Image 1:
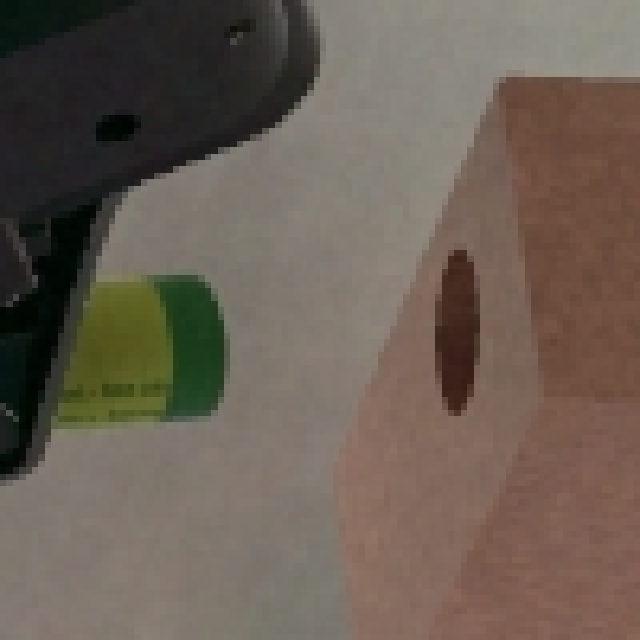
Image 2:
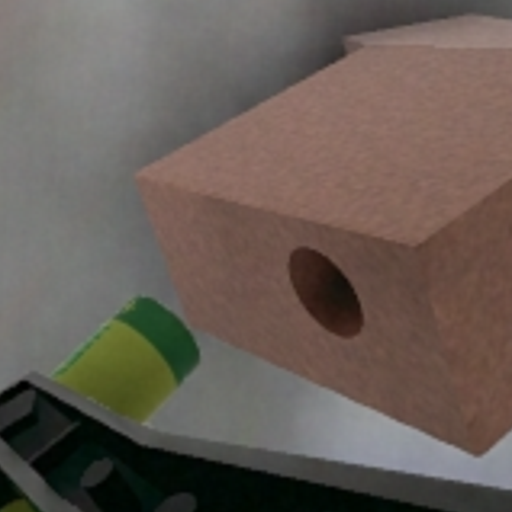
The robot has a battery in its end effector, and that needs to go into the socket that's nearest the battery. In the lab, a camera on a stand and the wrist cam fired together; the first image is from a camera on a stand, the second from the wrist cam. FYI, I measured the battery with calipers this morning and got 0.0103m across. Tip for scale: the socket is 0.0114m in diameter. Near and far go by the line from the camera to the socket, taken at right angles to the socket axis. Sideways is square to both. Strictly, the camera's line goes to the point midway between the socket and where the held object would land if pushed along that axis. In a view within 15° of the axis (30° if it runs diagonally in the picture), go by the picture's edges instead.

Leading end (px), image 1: x=216, y=345
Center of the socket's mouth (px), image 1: x=457, y=331
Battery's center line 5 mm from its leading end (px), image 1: x=148, y=350
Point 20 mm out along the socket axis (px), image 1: x=168, y=326
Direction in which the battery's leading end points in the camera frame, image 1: [0.94, -0.09, 0.33]
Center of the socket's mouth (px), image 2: x=324, y=292
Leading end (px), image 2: x=173, y=322
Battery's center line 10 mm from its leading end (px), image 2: x=110, y=386
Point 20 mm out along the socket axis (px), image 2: x=182, y=391
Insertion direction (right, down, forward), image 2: [0.79, -0.42, 0.45]
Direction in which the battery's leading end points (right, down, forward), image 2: [0.67, -0.57, 0.48]
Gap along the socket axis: 15.0 mm
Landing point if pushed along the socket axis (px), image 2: x=275, y=256
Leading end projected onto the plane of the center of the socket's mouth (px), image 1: x=427, y=348
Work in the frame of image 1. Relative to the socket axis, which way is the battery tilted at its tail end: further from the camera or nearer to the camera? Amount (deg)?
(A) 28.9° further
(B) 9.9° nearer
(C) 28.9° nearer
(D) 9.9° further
B
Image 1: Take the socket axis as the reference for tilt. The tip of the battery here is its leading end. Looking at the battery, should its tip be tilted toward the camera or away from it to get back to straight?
toward
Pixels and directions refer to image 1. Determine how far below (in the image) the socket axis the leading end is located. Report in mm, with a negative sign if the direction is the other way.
1.2
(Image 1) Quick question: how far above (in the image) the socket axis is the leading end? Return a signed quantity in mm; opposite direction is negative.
-1.2
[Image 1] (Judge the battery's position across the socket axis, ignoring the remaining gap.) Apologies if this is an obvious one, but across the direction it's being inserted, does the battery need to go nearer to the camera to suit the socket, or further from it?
nearer
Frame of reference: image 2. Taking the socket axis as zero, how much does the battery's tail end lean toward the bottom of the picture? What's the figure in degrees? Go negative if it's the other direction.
11.0
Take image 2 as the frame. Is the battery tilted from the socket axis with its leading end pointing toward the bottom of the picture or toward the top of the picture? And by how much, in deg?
11.0° up
